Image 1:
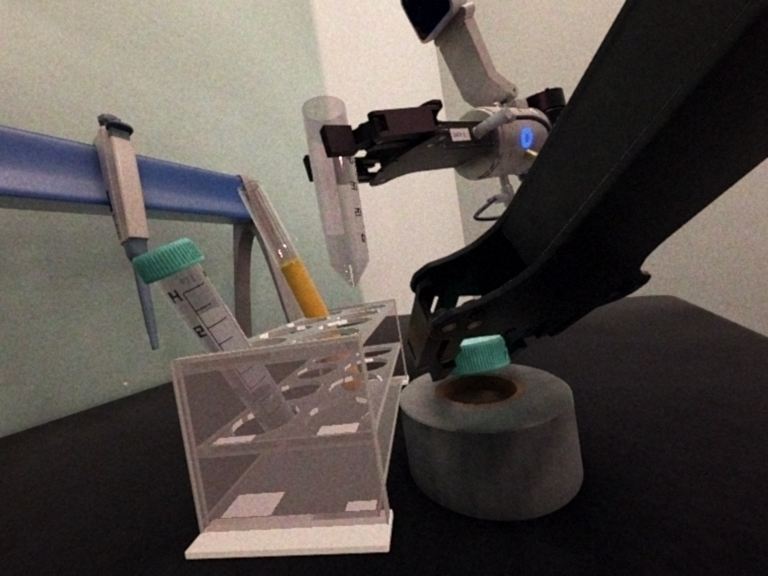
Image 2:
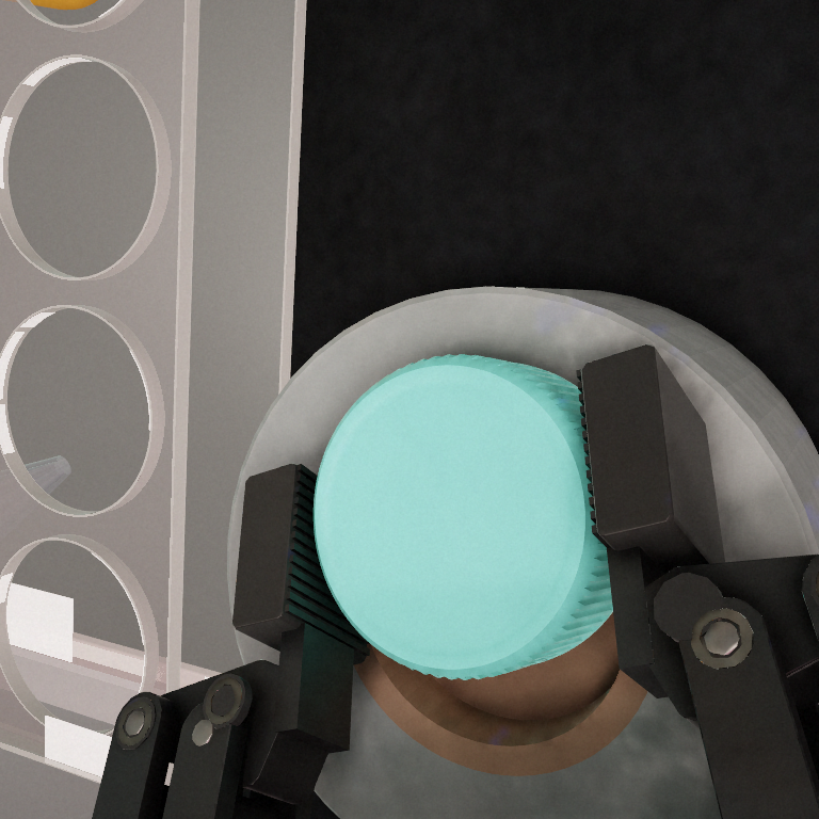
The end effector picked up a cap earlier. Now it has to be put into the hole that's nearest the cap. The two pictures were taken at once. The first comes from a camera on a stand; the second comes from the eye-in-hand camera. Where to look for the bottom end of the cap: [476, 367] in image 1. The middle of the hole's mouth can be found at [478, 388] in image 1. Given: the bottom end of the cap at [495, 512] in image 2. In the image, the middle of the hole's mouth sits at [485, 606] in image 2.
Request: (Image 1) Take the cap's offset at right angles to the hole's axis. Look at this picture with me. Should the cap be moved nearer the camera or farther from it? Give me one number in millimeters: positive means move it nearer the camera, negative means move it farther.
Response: +14 mm
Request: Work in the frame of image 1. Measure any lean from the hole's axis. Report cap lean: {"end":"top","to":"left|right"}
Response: {"end":"top","to":"left"}
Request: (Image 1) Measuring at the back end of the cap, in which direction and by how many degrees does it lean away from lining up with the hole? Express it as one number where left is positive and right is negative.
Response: +5°
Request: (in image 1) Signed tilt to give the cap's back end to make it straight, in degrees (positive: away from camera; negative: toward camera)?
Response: -9°
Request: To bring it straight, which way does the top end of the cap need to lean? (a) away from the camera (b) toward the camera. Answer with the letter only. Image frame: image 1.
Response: b
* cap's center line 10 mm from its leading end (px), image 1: [471, 348]
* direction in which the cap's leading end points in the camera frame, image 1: [0.20, 0.97, -0.14]
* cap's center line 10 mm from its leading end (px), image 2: [456, 514]
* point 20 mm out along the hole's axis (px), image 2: [415, 660]
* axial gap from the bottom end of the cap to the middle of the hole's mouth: 6 mm
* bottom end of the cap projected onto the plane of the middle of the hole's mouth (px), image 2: [512, 503]
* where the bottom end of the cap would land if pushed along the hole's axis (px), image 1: [478, 377]
